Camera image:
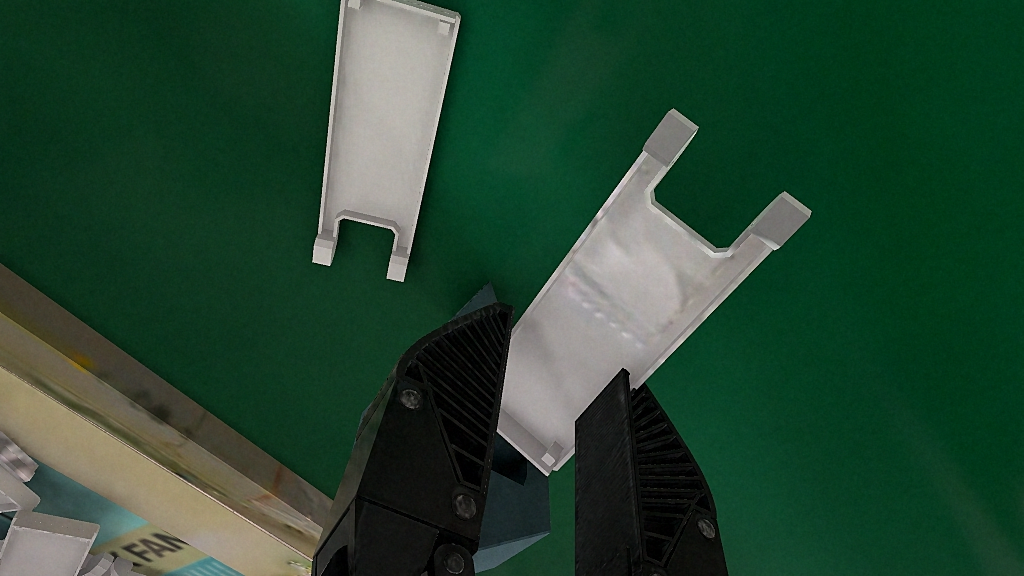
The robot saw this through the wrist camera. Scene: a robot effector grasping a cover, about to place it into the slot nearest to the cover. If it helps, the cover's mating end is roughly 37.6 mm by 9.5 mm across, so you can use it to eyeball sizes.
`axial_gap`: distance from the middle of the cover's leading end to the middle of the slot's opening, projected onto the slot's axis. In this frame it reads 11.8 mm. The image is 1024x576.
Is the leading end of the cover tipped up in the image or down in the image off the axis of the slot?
down
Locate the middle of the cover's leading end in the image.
x=511, y=430
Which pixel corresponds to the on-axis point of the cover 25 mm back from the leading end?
x=552, y=382
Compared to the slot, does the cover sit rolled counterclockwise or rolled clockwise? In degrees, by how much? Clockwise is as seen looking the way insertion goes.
29.9° clockwise
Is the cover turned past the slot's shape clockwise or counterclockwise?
clockwise
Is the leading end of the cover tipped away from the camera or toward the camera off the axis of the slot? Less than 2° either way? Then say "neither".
away
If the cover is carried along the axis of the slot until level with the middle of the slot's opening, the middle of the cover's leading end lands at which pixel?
x=488, y=448
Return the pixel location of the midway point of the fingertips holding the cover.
x=564, y=366
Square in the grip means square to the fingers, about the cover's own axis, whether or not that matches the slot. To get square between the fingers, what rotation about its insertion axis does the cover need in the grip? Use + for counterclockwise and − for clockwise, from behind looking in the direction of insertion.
25.0°
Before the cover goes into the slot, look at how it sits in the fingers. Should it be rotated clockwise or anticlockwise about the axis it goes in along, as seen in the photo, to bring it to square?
It should be rotated anticlockwise.
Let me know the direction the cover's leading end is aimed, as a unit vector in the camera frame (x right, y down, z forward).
[-0.48, 0.70, 0.53]
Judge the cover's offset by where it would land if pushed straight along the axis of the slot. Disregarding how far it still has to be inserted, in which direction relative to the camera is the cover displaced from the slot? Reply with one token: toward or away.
away
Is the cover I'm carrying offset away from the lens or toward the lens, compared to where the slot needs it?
It's offset away from the lens.
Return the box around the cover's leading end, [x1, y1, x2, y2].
[464, 386, 559, 476]
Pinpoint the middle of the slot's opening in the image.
x=479, y=448
